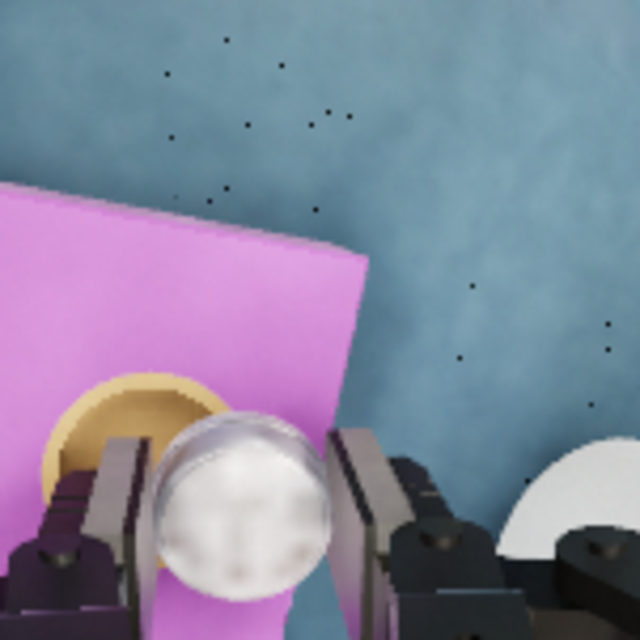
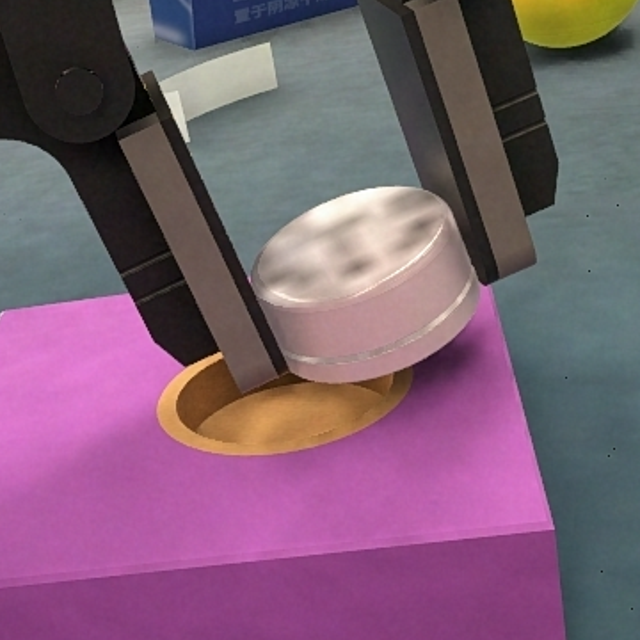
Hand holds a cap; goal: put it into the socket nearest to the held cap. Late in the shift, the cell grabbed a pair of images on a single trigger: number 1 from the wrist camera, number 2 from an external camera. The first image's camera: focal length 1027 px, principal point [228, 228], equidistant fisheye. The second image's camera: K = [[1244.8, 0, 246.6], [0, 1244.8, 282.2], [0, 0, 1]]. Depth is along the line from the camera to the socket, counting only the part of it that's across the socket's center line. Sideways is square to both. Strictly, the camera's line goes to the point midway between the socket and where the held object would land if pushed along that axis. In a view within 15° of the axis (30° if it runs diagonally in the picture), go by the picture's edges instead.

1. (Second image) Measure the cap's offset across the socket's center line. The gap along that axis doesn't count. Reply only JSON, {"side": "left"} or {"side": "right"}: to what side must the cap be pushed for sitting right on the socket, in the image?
{"side": "left"}

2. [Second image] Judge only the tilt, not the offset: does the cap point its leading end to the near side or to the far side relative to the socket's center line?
far side

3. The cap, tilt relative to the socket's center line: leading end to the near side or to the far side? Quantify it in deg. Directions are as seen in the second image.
far side, 7°

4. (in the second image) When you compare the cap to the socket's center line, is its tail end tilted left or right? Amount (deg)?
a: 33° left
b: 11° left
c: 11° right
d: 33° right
b

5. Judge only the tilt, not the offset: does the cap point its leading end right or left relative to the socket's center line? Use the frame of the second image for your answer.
right
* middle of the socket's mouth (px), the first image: [147, 474]
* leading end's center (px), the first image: [240, 491]
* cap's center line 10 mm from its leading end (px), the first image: [242, 520]
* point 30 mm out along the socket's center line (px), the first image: [182, 547]
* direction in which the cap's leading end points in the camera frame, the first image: [-0.03, -0.20, 0.98]
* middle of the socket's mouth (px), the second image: [283, 386]
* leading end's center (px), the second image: [377, 316]
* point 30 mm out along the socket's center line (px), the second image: [243, 174]
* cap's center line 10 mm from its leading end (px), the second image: [352, 253]
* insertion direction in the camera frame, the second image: [0.18, 0.91, 0.37]
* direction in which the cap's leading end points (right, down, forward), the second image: [0.36, 0.81, 0.46]
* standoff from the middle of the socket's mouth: 7.7 mm
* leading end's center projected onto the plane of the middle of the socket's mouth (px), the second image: [385, 368]
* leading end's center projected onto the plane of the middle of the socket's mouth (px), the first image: [228, 475]

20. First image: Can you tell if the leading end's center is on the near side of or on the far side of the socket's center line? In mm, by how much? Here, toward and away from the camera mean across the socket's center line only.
far side, 7.5 mm

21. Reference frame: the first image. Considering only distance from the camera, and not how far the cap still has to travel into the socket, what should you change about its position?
Move it closer to the camera
